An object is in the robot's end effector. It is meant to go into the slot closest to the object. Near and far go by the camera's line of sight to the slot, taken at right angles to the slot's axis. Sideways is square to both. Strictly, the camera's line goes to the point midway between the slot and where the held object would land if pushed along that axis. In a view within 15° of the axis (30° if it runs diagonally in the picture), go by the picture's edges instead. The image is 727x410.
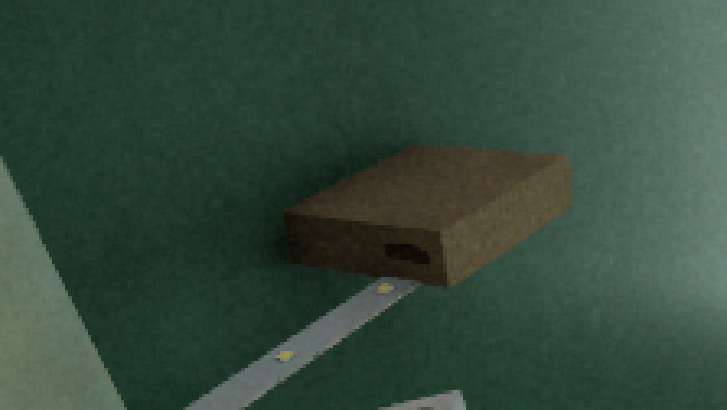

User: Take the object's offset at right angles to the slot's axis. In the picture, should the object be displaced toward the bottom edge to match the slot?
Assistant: No
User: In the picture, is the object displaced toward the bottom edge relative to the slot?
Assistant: Yes
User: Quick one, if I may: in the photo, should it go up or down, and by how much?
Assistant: Up, 4.9 mm
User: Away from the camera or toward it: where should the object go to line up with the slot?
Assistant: Toward it
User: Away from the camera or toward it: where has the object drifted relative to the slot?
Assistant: Away from it
